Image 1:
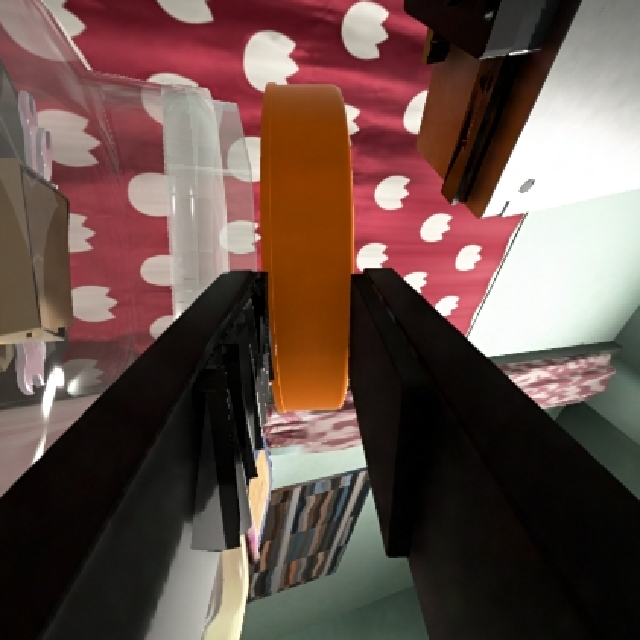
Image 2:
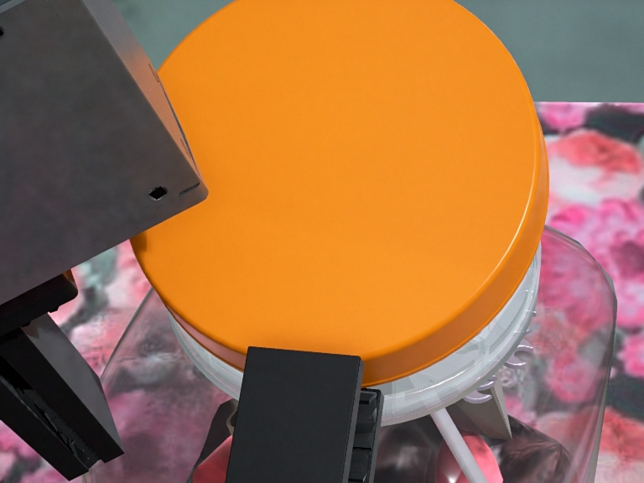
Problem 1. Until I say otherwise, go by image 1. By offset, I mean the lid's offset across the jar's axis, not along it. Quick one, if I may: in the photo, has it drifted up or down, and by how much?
Up, 1.1 mm
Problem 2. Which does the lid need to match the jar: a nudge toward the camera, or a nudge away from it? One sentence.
It needs a nudge away from the camera.
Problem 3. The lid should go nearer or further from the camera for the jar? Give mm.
Further, 2.3 mm.
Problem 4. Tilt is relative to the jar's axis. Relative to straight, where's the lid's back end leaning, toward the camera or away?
It's leaning toward the camera.
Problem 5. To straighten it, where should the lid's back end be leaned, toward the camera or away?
It should be leaned away from the camera.
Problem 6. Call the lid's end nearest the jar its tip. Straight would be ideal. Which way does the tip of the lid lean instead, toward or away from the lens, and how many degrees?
Away from the lens, 20.0°
